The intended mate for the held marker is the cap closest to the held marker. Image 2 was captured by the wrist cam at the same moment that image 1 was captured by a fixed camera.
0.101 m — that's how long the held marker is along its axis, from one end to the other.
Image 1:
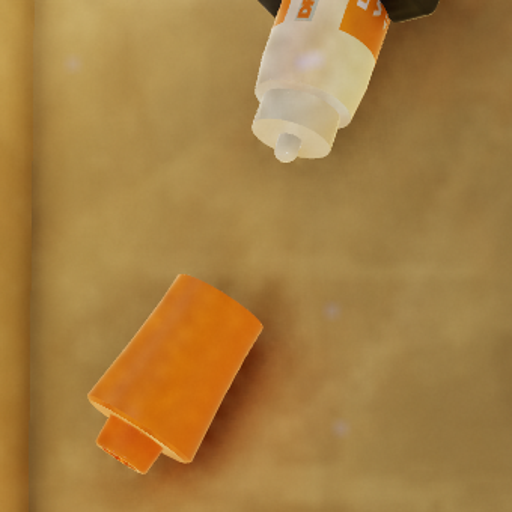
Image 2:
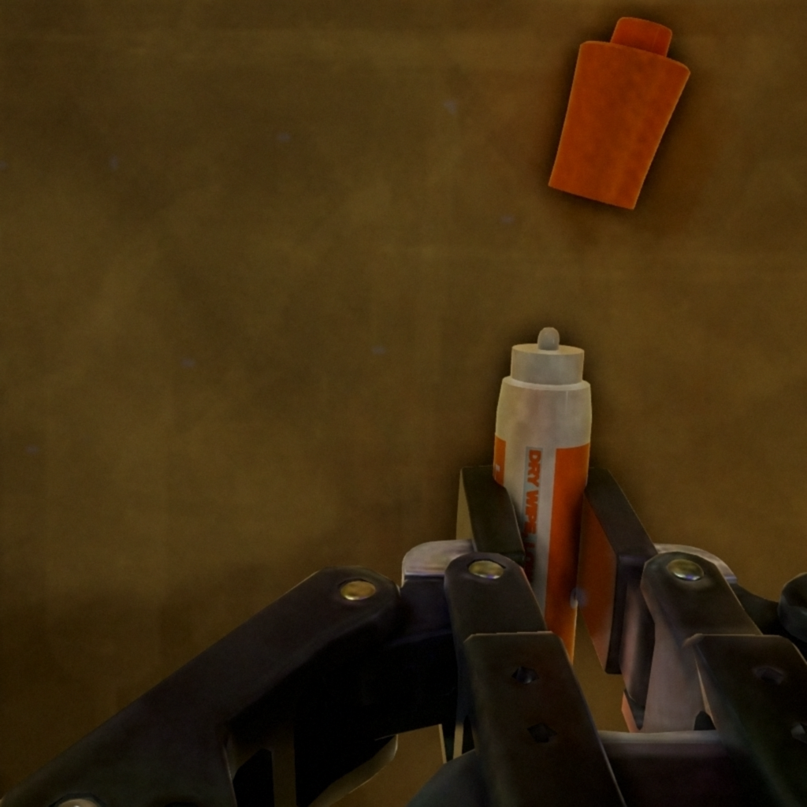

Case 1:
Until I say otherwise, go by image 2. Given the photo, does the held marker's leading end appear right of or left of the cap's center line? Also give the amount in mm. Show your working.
Leading end at x=549, y=327, cap at x=590, y=197
Gap along the axis ≈ 23.1 mm
Pushed straight in, it lands at x=590, y=198
Its miss has a component of 0.5 px right
Scale that way ≈ 5.86 px/mm
Offset = 0.5 / 5.86 = 0.1 mm
Answer: Right, 0.1 mm

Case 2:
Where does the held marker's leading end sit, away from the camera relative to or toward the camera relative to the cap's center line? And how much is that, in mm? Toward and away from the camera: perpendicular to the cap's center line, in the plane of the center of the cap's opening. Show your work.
Image 2: leading end at x=549, y=327, cap at x=590, y=197
Image 1: leading end at x=282, y=161, cap at x=220, y=301
Let g be the gap along the axis, d the offset away from image 2's camera, and s the offset to the right in image 2
s ≈ 0.1 mm
In image 2 it looks 23.3 mm out along the axis: 1.0 g - 0.04 d = 23.3
In image 1 it looks -3.7 mm across the axis (right is positive): 0.64 d - 0.76 s = -3.7
Solving: g = 23.1 mm, d = -5.7 mm
Answer: Toward, 5.7 mm

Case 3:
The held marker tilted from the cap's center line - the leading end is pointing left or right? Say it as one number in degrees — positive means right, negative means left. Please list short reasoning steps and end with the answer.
Leading end at x=549, y=327
30 mm back along its center line: x=538, y=488
If it were straight, that would be at x=501, y=477
The difference has a component of 38.7 px right
At about 5.42 px/mm, that's 38.7 / 5.42 = 7.1 mm
Its back end leans asin(7.1 / 30) = 14° that way, so its leading end points left
Answer: -14

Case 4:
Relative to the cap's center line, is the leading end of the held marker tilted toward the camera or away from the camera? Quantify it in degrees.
Away, 3°
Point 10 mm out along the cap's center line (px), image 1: x=254, y=248
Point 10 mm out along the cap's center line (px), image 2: x=573, y=252
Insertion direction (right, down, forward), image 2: [0.25, -0.92, -0.31]
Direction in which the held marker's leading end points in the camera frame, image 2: [0.03, -0.98, -0.22]
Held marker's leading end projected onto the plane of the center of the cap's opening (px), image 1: x=202, y=284

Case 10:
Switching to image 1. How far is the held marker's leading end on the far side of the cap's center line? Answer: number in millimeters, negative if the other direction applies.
-4.2

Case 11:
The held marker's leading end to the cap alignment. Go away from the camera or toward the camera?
Away
